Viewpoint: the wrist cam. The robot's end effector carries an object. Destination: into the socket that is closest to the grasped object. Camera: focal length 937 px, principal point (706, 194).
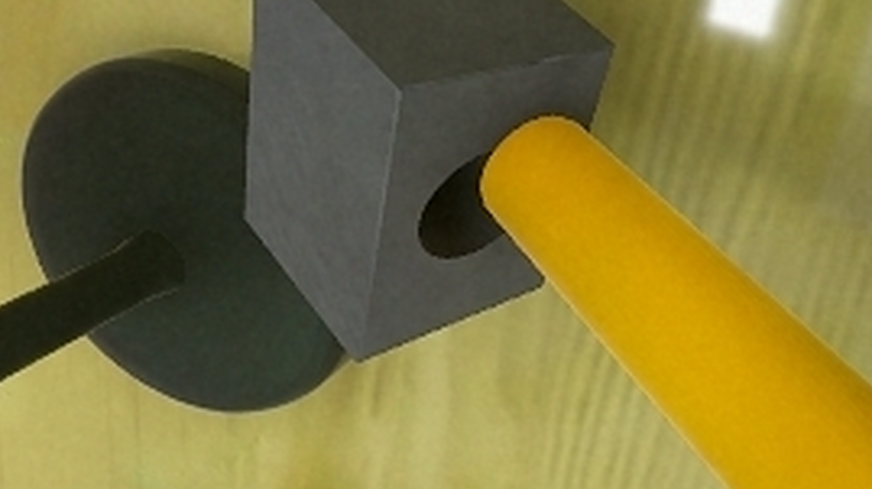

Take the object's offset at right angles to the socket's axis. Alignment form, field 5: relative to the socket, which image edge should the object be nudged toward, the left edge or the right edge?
Left edge

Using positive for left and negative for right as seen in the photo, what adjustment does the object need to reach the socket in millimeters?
+13 mm

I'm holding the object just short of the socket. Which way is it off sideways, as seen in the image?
Right.
